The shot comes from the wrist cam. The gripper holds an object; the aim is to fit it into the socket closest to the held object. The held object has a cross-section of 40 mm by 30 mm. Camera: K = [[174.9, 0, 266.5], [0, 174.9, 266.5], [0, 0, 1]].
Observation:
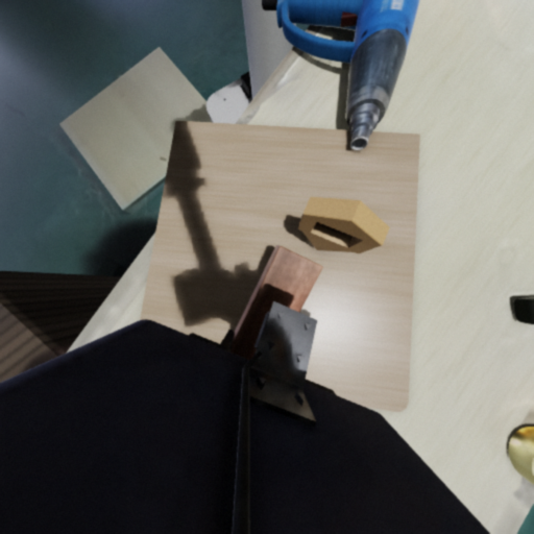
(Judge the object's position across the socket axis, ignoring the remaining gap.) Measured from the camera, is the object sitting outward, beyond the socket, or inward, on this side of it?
Inward
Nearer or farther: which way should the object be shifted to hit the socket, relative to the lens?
Farther
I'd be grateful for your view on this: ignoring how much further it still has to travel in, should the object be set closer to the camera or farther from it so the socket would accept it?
farther
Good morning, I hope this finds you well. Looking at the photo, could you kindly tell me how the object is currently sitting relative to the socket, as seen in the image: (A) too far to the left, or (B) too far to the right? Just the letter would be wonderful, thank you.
A
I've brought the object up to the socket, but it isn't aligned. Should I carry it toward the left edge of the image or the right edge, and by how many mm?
The right edge, 22.5 mm
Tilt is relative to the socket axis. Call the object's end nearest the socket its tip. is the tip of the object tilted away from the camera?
no
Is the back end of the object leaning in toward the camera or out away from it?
away
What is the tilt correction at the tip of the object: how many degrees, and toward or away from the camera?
10° away from the camera
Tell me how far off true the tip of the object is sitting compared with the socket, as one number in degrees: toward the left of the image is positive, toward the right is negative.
-4°
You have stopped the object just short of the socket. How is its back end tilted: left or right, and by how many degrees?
Left, 4°
